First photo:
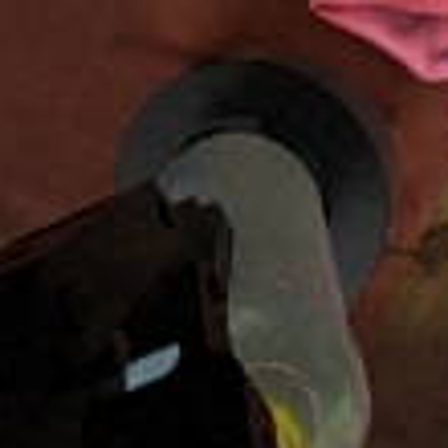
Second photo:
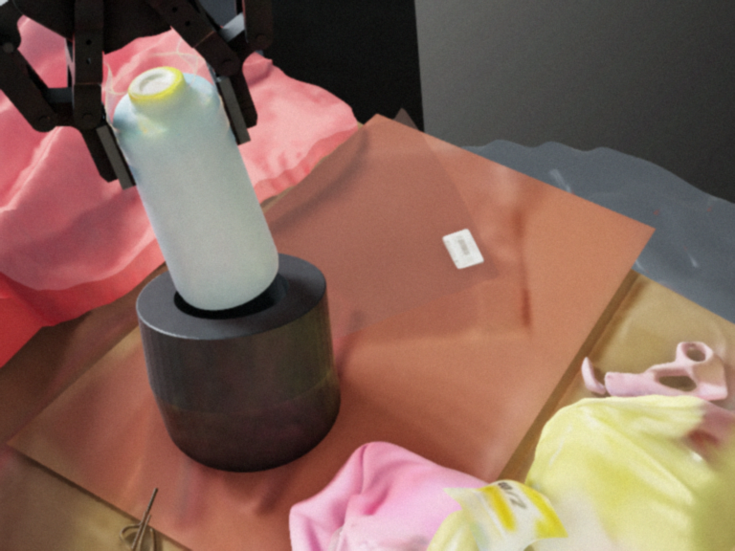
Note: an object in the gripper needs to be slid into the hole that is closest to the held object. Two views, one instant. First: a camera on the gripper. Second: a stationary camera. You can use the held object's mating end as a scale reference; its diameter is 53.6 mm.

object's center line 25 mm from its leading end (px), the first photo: (237, 241)
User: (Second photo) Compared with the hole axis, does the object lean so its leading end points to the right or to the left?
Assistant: right
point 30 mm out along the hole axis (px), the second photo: (223, 238)
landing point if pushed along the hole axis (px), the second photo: (231, 291)
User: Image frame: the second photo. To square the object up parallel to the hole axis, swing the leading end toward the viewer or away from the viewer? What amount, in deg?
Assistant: 14° toward
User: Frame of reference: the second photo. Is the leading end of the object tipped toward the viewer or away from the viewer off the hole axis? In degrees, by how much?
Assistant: 14° away
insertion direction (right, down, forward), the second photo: [0.08, 0.89, 0.44]
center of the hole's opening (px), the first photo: (244, 202)
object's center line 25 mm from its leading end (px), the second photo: (215, 239)
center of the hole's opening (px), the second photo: (231, 292)
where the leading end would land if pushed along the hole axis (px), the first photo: (244, 202)
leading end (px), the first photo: (237, 209)
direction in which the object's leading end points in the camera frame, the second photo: [0.22, 0.73, 0.65]
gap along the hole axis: 8.9 mm
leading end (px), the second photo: (229, 276)
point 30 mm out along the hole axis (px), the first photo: (217, 228)
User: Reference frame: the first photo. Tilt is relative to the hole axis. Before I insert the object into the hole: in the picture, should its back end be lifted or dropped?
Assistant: Lifted
